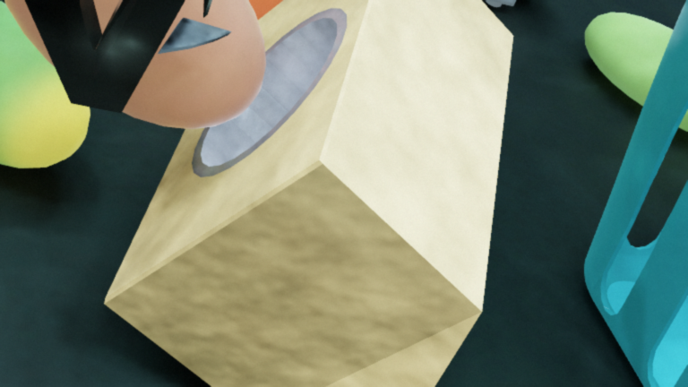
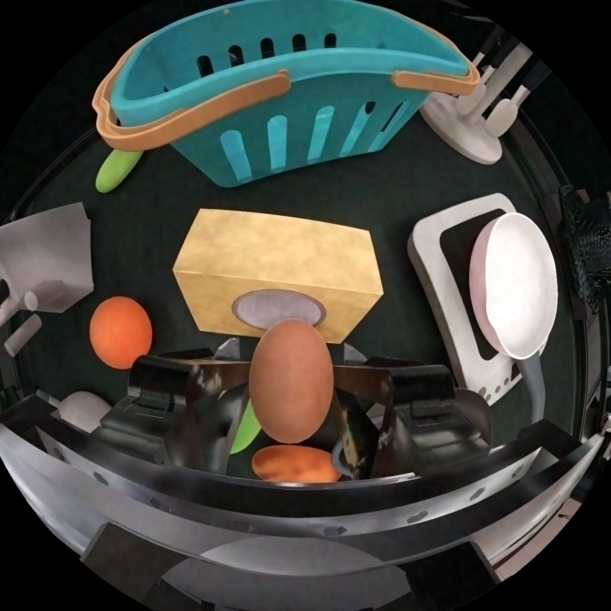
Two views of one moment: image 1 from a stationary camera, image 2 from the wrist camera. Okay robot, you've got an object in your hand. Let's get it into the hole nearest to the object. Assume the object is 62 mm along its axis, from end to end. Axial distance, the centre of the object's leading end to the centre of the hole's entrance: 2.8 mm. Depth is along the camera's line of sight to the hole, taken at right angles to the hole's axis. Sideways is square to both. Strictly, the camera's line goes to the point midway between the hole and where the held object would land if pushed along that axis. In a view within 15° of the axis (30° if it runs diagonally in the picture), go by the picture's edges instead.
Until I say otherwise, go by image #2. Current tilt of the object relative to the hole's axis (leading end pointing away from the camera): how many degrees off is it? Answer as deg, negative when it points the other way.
-5
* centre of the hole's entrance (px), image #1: (267, 90)
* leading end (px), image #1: (251, 102)
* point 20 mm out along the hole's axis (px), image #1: (200, 27)
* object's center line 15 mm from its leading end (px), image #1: (195, 57)
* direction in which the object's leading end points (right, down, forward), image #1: [0.73, 0.59, 0.34]
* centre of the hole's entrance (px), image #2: (278, 314)
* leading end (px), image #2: (293, 320)
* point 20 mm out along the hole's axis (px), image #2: (276, 350)
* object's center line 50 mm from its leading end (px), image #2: (290, 419)
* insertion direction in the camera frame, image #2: [0.00, -0.86, 0.51]
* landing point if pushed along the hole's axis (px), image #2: (294, 315)
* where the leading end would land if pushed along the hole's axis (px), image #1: (260, 111)

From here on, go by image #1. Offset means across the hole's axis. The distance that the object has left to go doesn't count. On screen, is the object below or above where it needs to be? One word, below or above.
below

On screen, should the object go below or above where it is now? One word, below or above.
above
